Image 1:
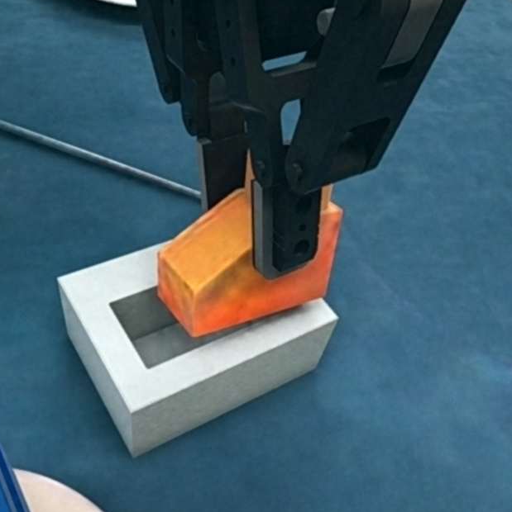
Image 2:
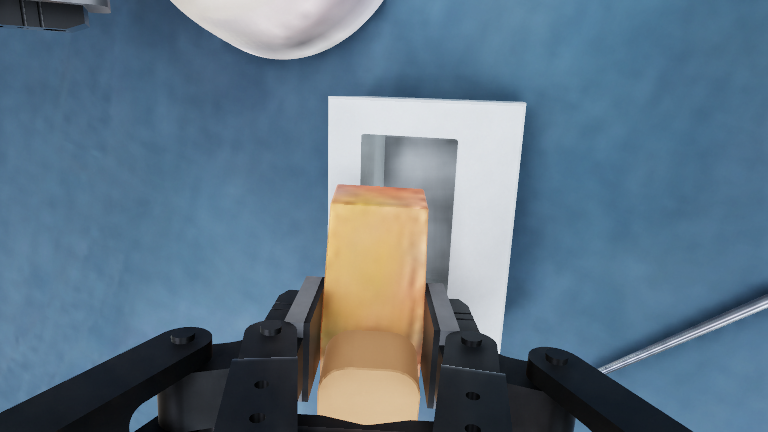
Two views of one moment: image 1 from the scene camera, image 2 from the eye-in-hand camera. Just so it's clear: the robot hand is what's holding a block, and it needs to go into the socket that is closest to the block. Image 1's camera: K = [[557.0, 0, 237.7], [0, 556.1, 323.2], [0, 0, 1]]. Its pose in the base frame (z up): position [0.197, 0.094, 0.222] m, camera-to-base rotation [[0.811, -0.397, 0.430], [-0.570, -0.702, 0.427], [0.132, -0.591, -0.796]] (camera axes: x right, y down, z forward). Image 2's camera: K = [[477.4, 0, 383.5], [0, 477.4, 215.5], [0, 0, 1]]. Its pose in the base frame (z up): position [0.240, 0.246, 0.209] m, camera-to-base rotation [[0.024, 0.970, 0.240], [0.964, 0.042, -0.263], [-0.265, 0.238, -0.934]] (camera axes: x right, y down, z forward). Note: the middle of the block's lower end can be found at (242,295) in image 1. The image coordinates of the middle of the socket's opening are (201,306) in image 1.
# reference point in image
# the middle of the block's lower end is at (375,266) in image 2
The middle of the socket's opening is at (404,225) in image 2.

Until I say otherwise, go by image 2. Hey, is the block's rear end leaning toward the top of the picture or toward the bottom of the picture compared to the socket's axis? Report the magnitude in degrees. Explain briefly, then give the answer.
Leading end at (375,266)
50 mm back along its center line: (371,348)
If it were straight, that would be at (324,327)
The difference has a component of 17.9 px toward the bottom of the picture
At about 3.32 px/mm, that's 17.9 / 3.32 = 5.4 mm
Its rear end leans asin(5.4 / 50) = 6° that way, so its leading end points toward the top of the picture
=> Down, 6 degrees
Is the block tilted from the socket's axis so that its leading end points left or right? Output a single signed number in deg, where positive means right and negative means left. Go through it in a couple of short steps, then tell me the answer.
Leading end at (375,266)
50 mm back along its center line: (371,348)
If it were straight, that would be at (324,327)
The difference has a component of 44.7 px right
At about 3.49 px/mm, that's 44.7 / 3.49 = 12.8 mm
Its rear end leans asin(12.8 / 50) = 15° that way, so its leading end points left
=> -15
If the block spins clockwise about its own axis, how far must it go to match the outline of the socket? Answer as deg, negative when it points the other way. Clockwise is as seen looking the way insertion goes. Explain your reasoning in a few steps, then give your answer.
Across its leading end, its midline runs from (334,264) to (416,268)
Matched to the socket, that would run from (334,265) to (417,267)
So it's rolled about 2° clockwise
=> -2
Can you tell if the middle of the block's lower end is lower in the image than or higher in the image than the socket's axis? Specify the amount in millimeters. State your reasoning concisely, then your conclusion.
Leading end at (375,266), socket at (404,225)
Gap along the axis ≈ 8.7 mm
Pushed straight in, it lands at (382,258)
Its miss has a component of 34.6 px toward the bottom of the picture
Scale that way ≈ 2.5 px/mm
Offset = 34.6 / 2.5 = 13.8 mm
=> Lower, 13.8 mm
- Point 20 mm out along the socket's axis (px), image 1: (205,274)
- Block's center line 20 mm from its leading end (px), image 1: (247,252)
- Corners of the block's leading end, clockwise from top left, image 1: (157,294), (283,261), (325,296), (192,337)
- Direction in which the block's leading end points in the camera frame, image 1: [-0.07, 0.79, 0.61]
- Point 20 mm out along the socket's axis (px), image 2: (391,241)
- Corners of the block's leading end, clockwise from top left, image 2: (336,183), (424,189), (410,339), (332,334)
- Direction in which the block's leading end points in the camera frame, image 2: [0.01, -0.35, 0.94]
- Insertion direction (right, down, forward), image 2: [0.26, -0.24, 0.93]
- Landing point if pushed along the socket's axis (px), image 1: (240,308)
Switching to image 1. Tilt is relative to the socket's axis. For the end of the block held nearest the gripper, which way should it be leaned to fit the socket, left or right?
right
